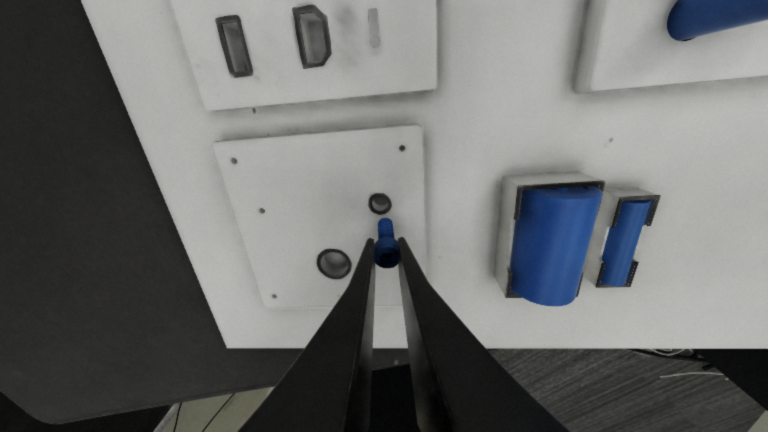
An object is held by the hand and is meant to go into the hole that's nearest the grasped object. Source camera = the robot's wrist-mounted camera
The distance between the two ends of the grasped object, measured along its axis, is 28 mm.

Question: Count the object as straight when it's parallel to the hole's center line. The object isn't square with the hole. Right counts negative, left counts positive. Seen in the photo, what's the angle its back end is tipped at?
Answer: -7°
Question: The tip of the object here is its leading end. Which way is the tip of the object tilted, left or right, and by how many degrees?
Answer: Left, 7 degrees
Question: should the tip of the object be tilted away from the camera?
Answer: yes
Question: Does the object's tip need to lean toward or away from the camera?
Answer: It needs to lean away from the camera.
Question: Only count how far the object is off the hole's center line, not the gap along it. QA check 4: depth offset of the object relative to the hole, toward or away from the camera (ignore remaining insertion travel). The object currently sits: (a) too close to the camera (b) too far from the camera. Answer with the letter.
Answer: b
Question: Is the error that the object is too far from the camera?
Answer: Yes
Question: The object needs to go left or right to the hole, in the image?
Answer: Left
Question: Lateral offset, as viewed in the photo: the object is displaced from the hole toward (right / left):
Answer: Right
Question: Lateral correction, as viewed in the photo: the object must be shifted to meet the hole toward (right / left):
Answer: Left
